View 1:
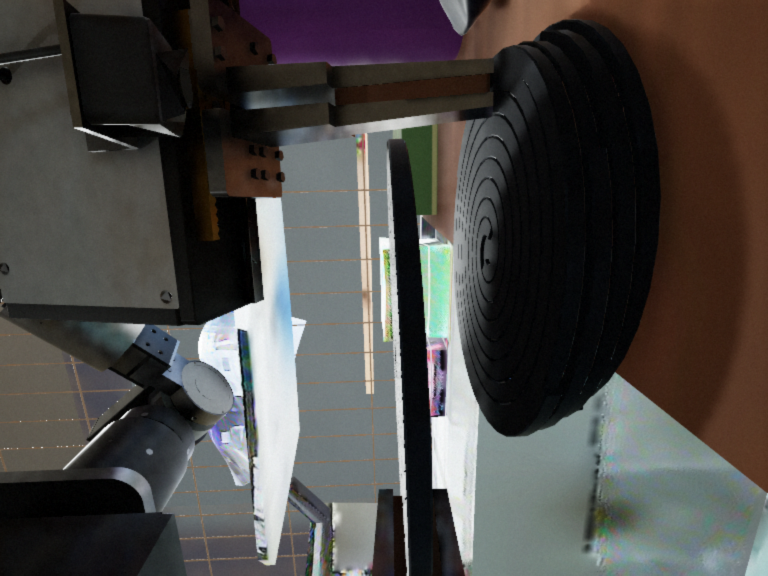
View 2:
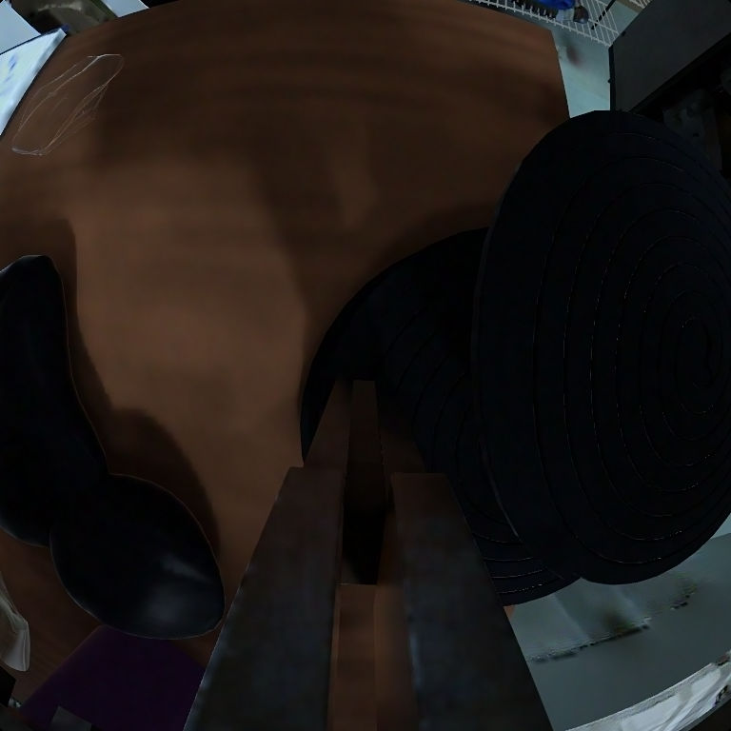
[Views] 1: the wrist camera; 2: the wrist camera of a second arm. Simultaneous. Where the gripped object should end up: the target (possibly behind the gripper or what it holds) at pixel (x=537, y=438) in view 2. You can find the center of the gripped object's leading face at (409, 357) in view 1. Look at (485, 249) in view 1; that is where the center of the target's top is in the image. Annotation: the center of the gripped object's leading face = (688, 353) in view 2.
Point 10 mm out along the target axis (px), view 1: (455, 250)
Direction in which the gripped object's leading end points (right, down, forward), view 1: [1.00, -0.04, -0.01]
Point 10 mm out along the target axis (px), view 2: (556, 447)
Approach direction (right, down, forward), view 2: [-0.02, -0.03, 1.00]
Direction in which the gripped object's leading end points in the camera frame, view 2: [-0.04, -0.06, 1.00]
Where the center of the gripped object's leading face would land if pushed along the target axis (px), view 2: (619, 353)
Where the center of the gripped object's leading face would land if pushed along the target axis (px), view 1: (506, 354)

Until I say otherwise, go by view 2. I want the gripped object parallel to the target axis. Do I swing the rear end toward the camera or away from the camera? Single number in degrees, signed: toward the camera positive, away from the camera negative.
1

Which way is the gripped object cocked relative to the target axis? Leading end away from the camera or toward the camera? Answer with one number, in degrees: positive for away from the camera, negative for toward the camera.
-1

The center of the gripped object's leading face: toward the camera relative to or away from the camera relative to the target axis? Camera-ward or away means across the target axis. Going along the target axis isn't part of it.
Away

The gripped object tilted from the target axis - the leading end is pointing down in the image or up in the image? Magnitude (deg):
Up, 2 degrees

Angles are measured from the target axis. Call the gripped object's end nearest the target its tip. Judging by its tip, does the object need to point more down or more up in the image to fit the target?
down

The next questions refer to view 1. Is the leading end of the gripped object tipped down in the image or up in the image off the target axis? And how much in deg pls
Up, 1 degree
